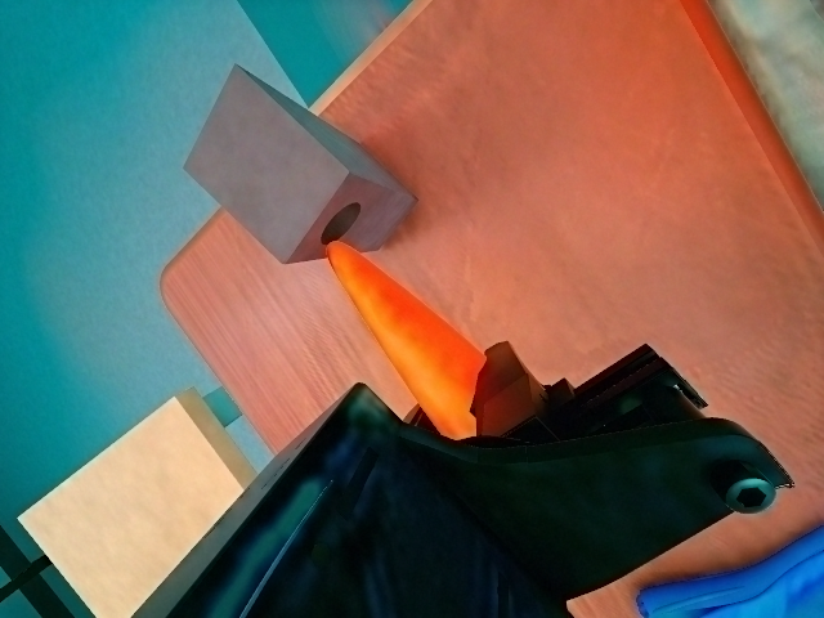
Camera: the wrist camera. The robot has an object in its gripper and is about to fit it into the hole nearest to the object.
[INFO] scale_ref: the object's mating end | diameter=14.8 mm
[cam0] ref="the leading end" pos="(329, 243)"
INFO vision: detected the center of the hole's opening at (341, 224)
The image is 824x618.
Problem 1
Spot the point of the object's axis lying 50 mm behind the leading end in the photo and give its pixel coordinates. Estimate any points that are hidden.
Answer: (428, 354)

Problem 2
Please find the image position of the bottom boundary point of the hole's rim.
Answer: (322, 244)

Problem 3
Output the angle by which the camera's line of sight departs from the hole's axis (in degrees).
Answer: 70°

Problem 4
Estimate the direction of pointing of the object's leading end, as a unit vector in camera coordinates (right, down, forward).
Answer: [-0.67, -0.74, 0.04]

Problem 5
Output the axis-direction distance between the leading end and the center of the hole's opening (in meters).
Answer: 0.002 m

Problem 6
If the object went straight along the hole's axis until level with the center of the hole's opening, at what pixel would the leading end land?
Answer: (325, 239)

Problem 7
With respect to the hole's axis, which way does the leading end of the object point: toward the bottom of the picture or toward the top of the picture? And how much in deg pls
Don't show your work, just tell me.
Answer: up, 4°

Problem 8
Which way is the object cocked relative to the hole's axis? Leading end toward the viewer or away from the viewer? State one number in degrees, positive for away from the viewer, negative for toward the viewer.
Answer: 0

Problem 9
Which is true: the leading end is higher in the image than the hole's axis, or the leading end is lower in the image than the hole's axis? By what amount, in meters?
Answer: lower, 0.007 m
